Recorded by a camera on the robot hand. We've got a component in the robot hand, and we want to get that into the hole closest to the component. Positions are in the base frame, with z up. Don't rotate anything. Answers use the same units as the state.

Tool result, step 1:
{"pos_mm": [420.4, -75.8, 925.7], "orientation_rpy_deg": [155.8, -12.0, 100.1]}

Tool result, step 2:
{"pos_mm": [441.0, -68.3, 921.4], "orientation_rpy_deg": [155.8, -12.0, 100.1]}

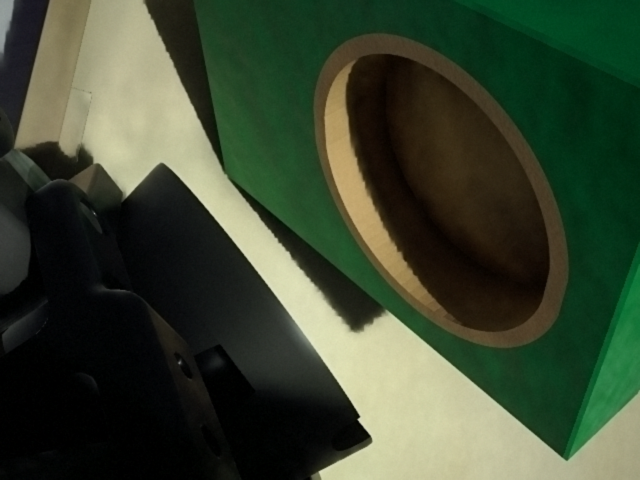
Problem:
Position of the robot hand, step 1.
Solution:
[420.4, -75.8, 925.7]
